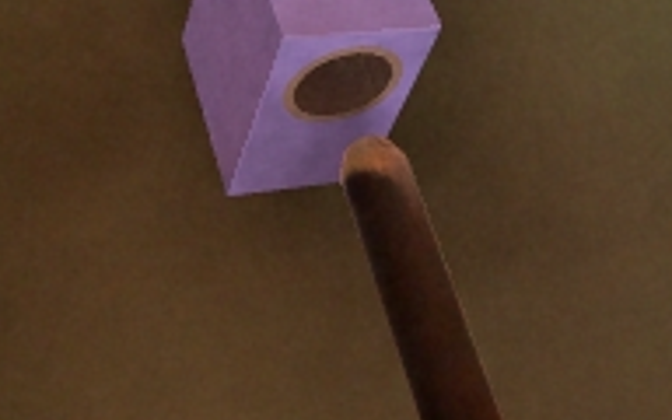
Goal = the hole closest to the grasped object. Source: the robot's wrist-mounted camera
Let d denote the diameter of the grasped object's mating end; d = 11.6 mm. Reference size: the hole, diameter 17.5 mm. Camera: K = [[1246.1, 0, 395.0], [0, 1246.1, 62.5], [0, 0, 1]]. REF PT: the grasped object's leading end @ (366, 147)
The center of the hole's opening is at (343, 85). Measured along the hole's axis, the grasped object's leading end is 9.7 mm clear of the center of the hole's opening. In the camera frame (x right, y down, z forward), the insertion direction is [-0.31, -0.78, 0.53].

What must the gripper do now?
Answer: Shift the grasped object 6 mm to the near side. Then push it straight in.

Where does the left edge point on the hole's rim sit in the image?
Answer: (294, 103)

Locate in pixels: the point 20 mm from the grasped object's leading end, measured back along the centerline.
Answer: (402, 251)

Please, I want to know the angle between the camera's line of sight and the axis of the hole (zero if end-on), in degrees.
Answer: 58

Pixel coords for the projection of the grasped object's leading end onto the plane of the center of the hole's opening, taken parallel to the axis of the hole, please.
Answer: (349, 101)
